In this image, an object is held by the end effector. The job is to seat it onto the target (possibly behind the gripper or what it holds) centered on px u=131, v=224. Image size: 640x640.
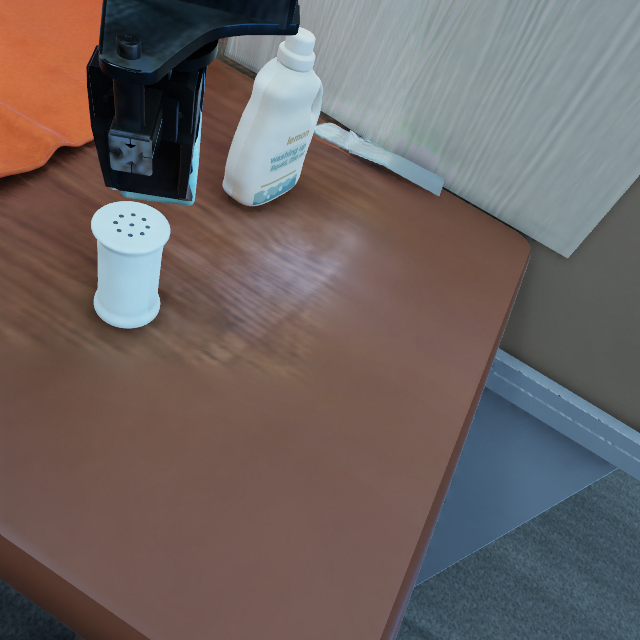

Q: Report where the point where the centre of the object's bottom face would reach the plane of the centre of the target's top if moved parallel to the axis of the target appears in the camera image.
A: [156, 232]
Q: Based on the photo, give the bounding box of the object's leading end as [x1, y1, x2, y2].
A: [119, 155, 198, 208]
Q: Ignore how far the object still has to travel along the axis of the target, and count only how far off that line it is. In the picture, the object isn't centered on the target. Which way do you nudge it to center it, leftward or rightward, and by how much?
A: Leftward, 9.3 mm
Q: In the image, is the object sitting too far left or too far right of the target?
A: Right
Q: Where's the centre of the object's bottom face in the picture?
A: [161, 181]
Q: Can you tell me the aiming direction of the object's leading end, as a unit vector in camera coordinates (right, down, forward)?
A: [-0.23, 0.60, 0.77]
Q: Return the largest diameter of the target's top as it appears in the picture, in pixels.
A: 80 px
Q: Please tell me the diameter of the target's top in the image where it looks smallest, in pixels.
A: 51 px
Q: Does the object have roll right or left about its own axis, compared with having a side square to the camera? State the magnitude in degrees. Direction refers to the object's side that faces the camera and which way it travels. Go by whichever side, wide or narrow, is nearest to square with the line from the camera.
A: Left, 6°
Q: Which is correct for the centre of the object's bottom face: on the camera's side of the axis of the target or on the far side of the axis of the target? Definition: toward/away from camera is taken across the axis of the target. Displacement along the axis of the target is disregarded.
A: Camera's side
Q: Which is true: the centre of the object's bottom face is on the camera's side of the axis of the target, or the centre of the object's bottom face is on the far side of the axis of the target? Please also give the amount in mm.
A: Camera's side, 2.4 mm
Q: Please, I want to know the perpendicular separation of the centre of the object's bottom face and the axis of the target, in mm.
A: 9.6 mm
